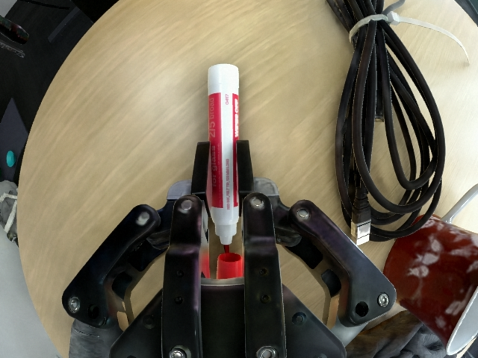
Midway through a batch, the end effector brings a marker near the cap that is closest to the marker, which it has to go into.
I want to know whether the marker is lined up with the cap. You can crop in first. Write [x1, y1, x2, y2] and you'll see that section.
[170, 180, 270, 280]
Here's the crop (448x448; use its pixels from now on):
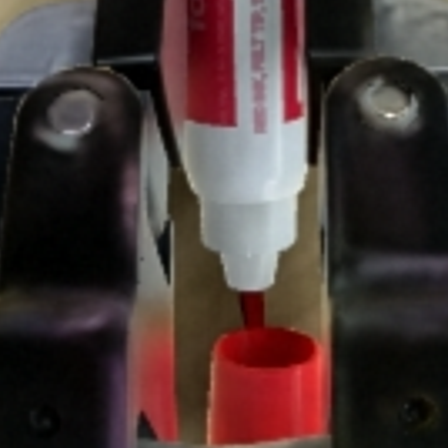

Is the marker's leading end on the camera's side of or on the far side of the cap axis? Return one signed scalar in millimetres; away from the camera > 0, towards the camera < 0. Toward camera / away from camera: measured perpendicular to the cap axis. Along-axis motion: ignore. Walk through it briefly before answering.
Leading end at [253, 325], cap at [267, 348]
Gap along the axis ≈ 4.6 mm
Pushed straight in, it lands at [253, 354]
Its miss has a component of 6.2 px towards the camera
Scale that way ≈ 3.03 px/mm
Offset = 6.2 / 3.03 = 2.0 mm
Answer: -2.0

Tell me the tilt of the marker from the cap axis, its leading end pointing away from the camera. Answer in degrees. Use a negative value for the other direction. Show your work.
Leading end at [253, 325]
30 mm back along its center line: [246, 120]
If it were straight, that would be at [250, 119]
The difference has a component of 1.0 px towards the camera
At about 1.66 px/mm, that's 1.0 / 1.66 = 0.6 mm
Its back end leans asin(0.6 / 30) = 1° that way, so its leading end points away from the camera
Answer: 1

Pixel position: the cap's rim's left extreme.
[218, 348]

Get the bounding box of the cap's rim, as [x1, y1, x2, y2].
[219, 328, 315, 369]

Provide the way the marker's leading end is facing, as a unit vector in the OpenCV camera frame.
[0.02, 0.99, 0.12]

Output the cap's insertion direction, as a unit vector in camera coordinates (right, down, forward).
[0.00, 1.00, 0.10]
